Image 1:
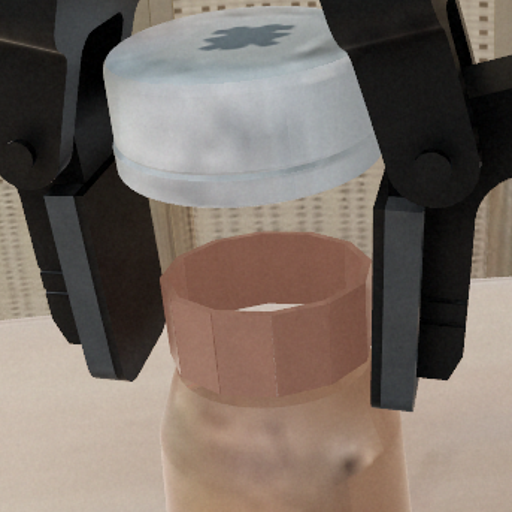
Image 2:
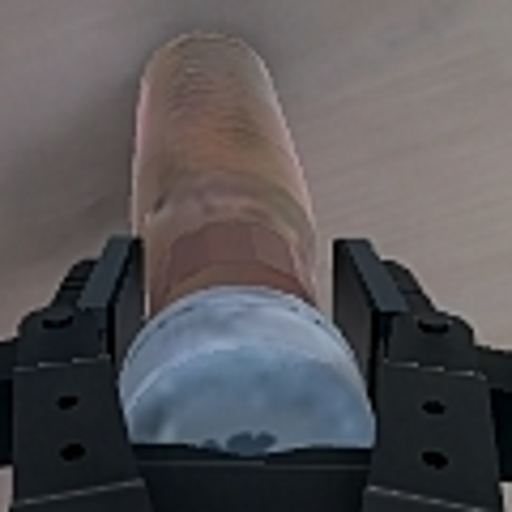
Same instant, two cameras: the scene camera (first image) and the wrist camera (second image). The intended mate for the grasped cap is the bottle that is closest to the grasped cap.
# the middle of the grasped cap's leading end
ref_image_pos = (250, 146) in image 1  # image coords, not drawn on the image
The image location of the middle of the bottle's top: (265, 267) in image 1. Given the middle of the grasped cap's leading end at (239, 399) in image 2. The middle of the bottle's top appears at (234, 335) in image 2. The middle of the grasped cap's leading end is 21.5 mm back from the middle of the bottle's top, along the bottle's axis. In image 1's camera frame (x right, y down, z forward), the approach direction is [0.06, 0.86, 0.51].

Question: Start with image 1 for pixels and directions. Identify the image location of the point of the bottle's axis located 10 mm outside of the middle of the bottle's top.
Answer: (261, 210)
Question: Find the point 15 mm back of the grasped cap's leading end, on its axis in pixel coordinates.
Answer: (240, 53)
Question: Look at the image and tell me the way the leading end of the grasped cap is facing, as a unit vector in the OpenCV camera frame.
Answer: [0.09, 0.78, 0.62]
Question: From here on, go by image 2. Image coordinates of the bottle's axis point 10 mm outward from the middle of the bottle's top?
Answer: (236, 369)
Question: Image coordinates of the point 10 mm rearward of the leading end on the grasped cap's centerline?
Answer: (242, 438)
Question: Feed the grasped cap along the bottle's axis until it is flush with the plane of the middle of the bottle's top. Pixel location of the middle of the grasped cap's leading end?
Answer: (234, 321)
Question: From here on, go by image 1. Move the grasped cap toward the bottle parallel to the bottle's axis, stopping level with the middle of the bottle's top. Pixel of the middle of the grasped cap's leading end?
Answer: (260, 275)
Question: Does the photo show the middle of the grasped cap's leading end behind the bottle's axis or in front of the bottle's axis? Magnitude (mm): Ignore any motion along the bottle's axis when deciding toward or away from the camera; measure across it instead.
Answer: in front, 3.0 mm
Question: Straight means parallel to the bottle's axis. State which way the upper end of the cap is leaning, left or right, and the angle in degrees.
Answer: Left, 1.9 degrees
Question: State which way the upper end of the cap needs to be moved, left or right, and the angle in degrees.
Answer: Right, 1.9 degrees
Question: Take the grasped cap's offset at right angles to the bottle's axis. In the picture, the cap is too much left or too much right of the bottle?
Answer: Too much left
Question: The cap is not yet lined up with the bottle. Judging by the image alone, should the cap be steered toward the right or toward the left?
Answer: Toward the right
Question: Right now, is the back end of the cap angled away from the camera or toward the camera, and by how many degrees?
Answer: Toward the camera, 7.9 degrees
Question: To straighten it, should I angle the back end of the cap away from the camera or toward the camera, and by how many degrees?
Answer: Away from the camera, 7.9 degrees
